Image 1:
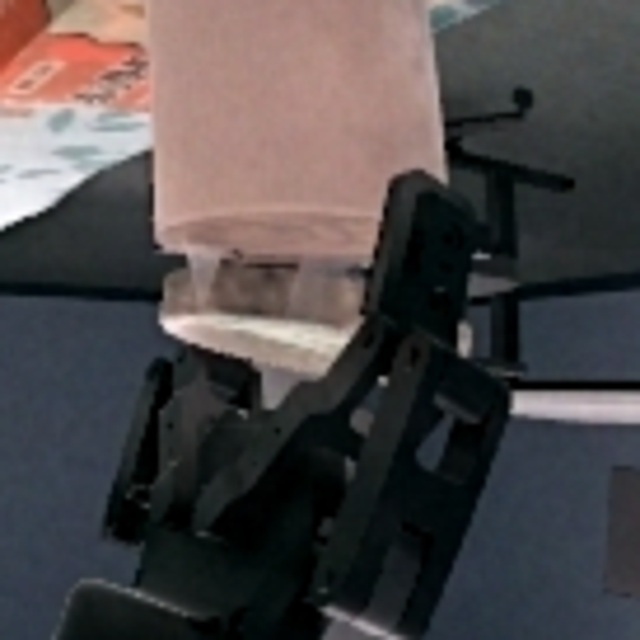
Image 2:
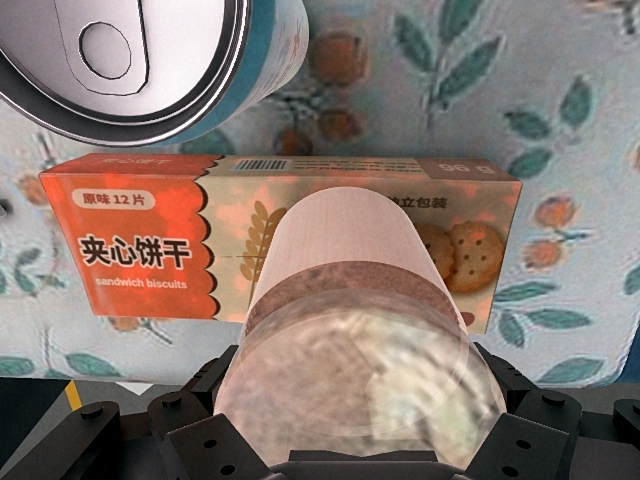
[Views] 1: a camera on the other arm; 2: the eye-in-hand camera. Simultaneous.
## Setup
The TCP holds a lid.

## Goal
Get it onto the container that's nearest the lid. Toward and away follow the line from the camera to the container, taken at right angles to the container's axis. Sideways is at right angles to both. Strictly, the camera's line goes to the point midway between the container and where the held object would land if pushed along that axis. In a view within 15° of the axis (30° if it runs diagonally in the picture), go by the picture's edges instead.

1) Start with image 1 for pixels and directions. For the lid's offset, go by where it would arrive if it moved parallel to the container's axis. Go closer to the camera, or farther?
Closer.
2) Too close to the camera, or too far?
Too far.
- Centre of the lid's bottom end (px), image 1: (318, 307)
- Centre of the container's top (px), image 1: (302, 233)
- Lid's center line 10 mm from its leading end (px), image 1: (313, 345)
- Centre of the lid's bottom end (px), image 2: (355, 409)
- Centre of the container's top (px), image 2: (352, 355)
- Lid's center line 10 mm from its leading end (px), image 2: (357, 435)
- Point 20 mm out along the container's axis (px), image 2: (355, 403)
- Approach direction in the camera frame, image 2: [0.02, -0.44, 0.90]
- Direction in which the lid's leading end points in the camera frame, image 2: [0.04, -0.30, 0.95]
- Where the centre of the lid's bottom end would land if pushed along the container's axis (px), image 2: (352, 364)
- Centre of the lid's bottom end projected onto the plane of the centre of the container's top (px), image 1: (316, 235)
